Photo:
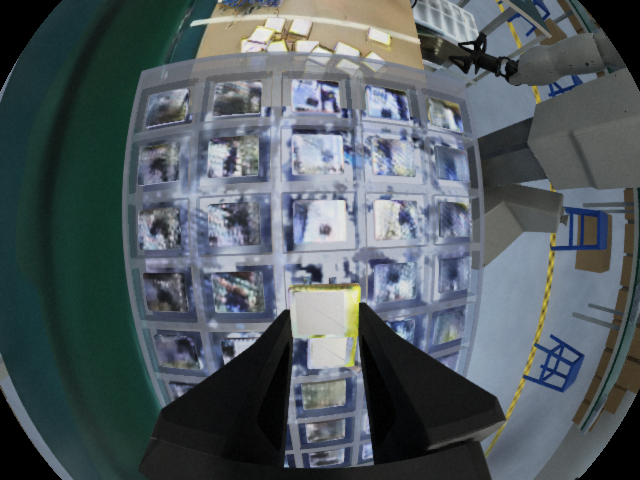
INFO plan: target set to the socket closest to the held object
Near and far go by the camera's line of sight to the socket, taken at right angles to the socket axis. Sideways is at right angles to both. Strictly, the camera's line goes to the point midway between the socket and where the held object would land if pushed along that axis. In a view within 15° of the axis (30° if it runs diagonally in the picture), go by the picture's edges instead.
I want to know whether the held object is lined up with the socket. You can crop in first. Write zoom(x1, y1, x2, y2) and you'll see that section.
zoom(230, 230, 410, 410)
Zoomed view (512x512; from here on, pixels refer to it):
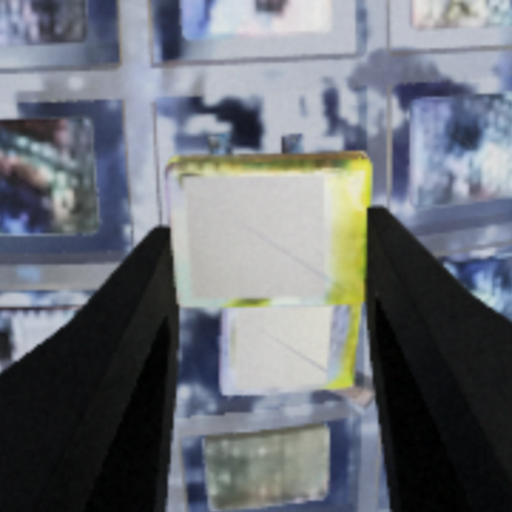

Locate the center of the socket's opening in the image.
x=264, y=175

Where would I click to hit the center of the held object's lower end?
x=269, y=226

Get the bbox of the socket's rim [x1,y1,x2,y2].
[150, 85, 367, 261]

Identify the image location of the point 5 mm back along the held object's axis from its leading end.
x=269, y=239

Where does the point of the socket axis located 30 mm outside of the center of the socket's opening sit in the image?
x=292, y=220

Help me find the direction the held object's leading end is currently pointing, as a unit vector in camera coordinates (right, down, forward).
[0.02, -0.14, 0.99]

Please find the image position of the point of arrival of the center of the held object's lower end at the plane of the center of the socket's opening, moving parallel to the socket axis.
x=241, y=172

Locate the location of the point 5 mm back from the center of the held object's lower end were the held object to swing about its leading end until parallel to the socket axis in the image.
x=274, y=236

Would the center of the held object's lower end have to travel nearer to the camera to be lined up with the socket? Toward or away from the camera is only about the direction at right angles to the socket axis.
no

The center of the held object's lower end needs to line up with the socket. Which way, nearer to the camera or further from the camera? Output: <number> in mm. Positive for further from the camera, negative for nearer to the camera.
3.2

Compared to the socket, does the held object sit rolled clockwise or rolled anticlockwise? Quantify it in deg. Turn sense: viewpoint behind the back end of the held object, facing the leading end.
0 degrees

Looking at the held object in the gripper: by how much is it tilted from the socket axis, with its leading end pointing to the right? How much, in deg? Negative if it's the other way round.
11

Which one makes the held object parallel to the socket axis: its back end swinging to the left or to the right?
right

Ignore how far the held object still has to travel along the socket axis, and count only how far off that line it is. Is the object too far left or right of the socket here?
left

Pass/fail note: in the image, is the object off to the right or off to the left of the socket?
Off to the left
